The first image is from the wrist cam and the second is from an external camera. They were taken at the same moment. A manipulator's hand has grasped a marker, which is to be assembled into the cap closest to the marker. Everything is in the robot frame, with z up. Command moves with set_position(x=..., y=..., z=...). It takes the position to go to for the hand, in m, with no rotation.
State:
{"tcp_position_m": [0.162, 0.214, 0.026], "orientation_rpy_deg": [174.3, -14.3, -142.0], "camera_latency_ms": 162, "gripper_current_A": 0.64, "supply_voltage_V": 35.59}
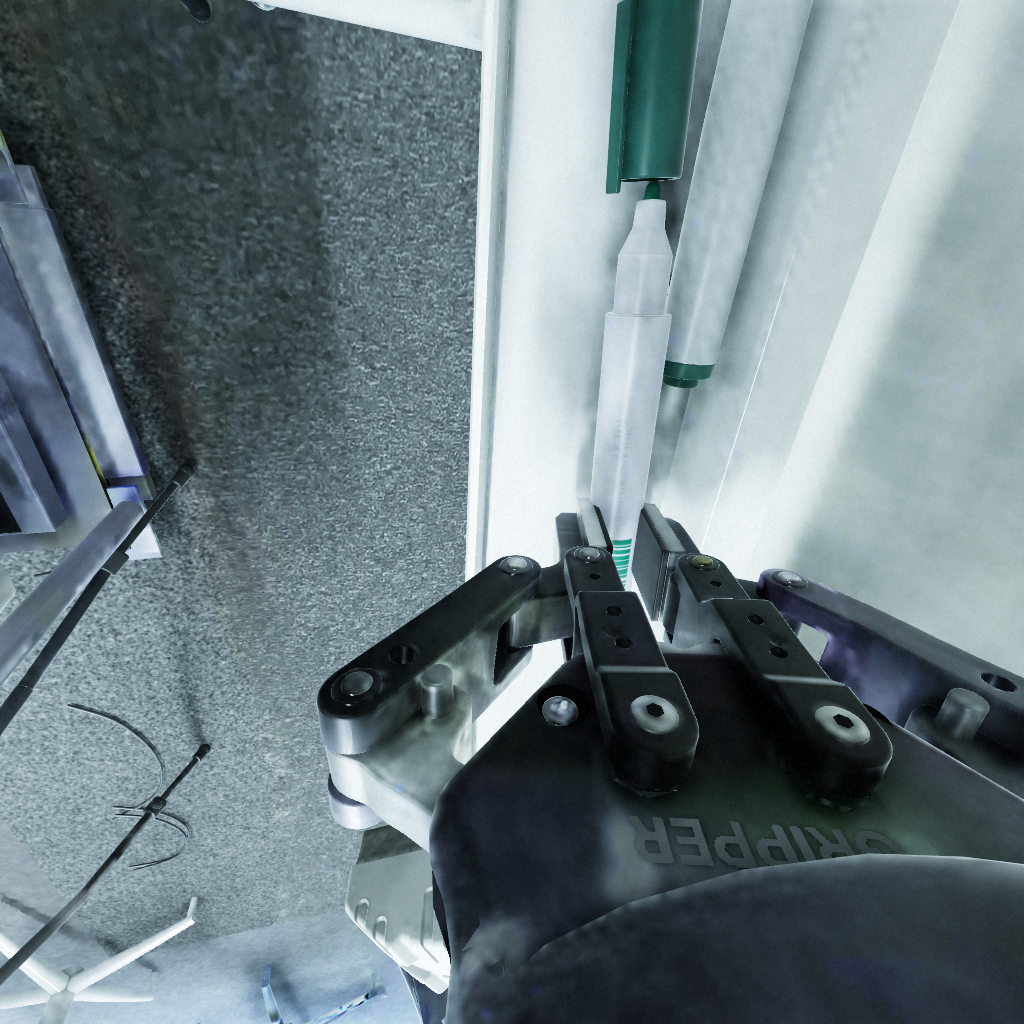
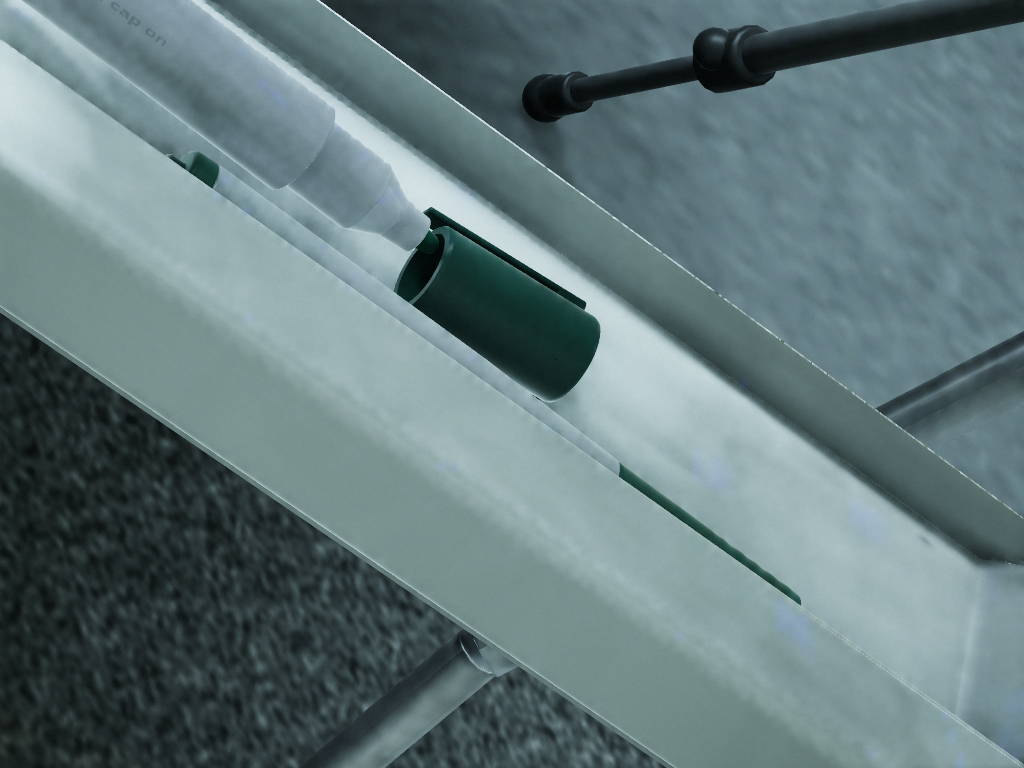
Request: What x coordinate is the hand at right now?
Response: 0.162
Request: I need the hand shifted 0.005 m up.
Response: set_position(x=0.162, y=0.214, z=0.031)
